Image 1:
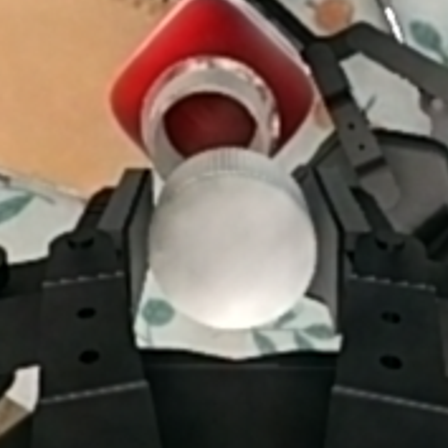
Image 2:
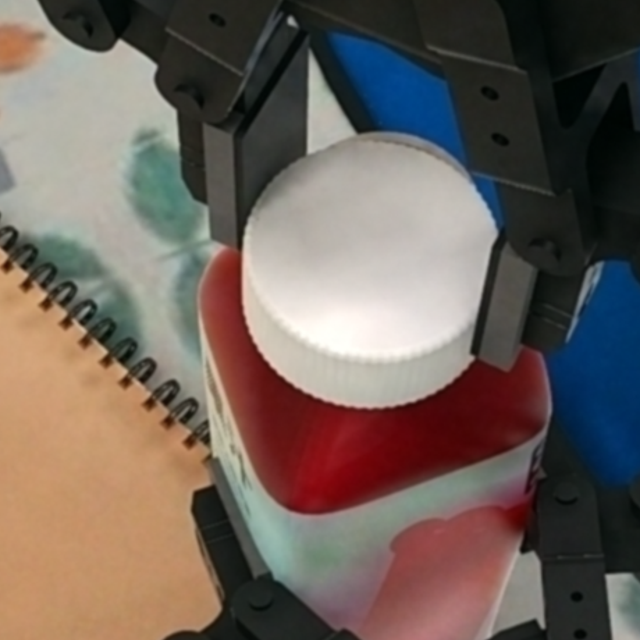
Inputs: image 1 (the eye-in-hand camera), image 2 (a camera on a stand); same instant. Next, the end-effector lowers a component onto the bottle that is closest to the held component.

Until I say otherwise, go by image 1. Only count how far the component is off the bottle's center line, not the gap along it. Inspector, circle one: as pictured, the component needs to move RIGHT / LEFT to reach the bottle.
Left
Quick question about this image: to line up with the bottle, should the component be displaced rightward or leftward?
It should be displaced leftward.
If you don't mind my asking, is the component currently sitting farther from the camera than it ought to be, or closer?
farther
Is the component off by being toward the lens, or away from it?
Away from the lens, 19.2 mm.
